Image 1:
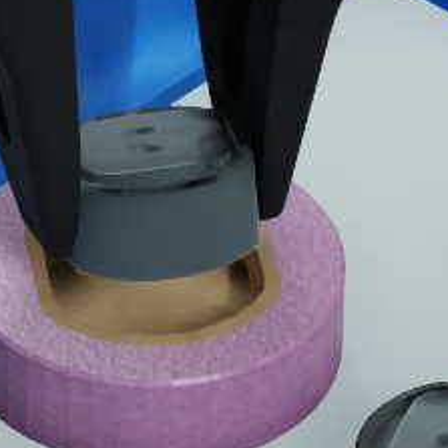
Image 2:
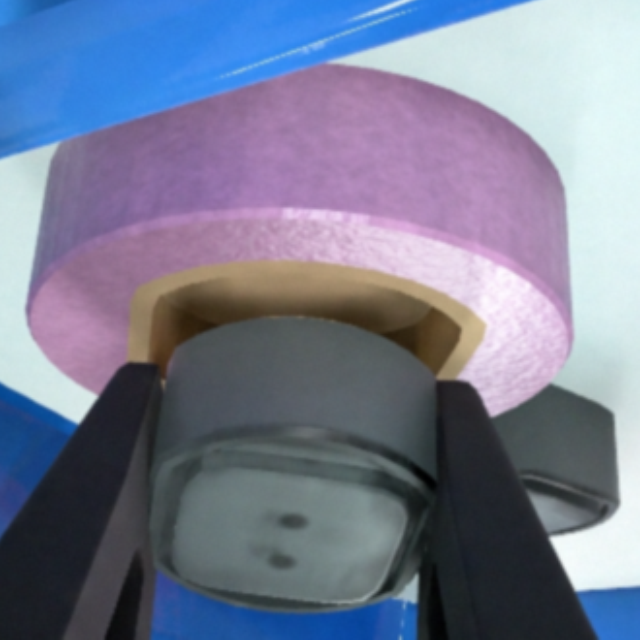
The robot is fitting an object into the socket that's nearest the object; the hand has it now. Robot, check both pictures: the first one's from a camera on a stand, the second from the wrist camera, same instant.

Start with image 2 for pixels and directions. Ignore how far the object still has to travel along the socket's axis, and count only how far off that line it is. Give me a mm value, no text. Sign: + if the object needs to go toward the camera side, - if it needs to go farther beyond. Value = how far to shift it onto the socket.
3

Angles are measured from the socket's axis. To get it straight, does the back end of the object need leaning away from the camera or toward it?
Away from the camera

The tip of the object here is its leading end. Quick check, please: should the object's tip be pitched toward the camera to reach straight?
Yes

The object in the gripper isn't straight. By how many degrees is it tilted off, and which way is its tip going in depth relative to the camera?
17°, tip away from the camera
